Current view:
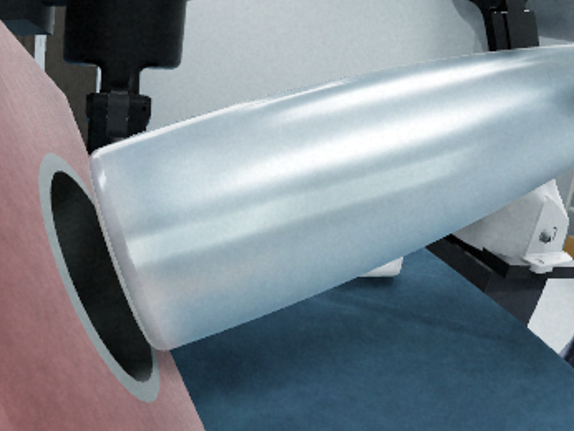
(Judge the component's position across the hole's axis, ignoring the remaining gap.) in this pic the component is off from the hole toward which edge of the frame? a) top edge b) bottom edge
a

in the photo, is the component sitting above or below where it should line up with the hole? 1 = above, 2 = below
1

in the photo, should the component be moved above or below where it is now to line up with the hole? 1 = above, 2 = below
2

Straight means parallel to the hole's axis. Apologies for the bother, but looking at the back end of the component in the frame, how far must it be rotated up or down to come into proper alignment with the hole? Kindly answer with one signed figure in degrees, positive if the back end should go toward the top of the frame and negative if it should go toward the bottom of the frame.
+4°

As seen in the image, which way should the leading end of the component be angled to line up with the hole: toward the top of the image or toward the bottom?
bottom

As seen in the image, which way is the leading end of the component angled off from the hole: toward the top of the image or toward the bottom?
top

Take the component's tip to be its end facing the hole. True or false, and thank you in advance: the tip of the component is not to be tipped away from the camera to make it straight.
False

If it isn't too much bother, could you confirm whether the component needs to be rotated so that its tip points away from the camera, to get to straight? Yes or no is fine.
Yes
